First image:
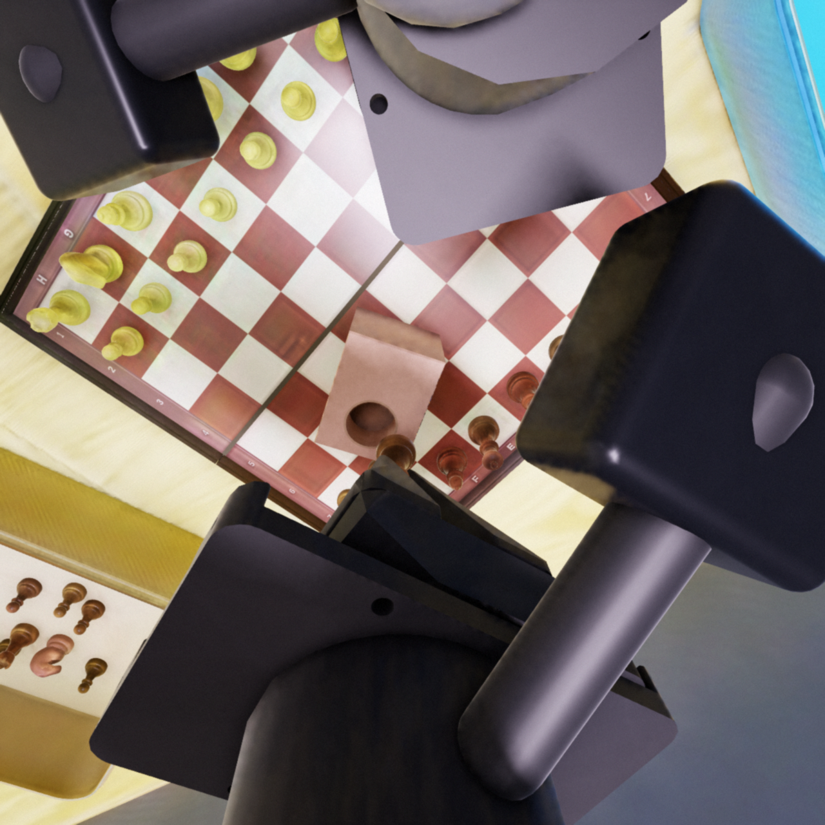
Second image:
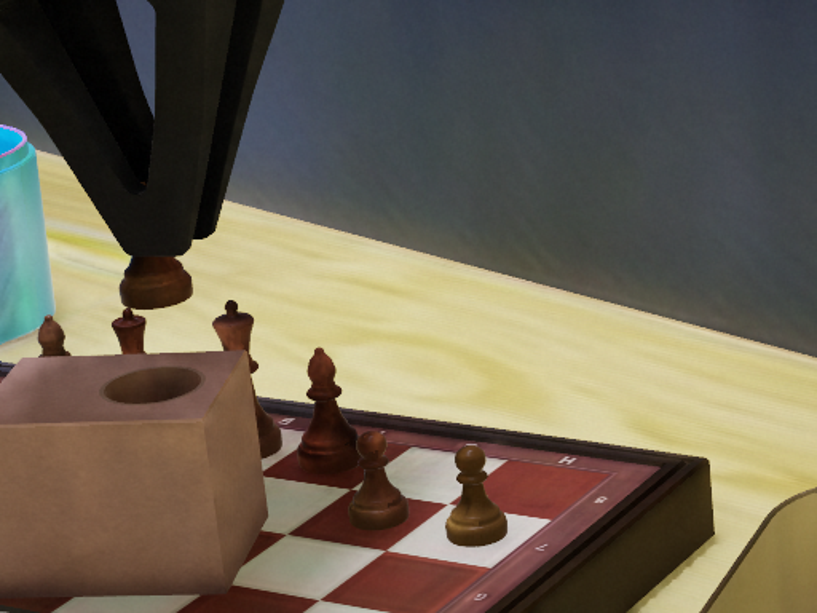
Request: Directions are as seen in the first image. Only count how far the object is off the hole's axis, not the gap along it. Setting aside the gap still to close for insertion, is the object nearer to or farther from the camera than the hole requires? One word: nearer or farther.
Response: farther

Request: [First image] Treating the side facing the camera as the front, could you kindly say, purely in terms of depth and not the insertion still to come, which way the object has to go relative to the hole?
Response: Toward the front

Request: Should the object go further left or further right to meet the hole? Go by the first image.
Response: left

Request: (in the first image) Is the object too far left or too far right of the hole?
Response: right

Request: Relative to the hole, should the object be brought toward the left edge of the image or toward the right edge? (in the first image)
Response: It should be brought toward the left edge.
